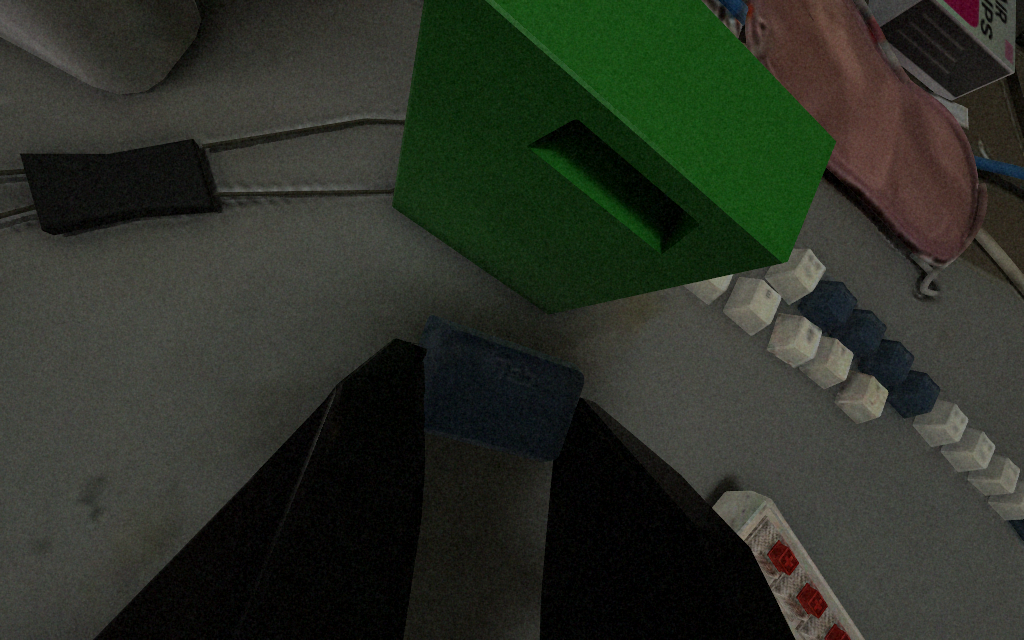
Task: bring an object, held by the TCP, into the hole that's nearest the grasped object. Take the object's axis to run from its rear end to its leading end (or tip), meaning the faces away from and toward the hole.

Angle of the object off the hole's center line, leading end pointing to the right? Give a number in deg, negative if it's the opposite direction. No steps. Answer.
-10
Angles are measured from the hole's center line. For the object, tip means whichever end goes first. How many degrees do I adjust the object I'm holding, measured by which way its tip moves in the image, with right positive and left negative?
10°
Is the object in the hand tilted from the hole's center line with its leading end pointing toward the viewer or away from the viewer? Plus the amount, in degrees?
Toward, 13 degrees
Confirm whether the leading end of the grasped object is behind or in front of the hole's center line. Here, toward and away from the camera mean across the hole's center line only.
Behind
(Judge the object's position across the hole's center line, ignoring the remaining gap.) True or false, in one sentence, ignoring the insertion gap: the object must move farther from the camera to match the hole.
False, it must not move farther from the camera.
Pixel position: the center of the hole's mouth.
(617, 189)
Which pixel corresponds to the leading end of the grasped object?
(516, 344)
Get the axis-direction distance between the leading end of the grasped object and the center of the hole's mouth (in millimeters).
29 mm
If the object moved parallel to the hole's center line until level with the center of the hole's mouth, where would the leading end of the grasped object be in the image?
(596, 204)
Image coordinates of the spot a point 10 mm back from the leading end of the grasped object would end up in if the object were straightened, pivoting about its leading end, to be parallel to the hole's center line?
(484, 400)
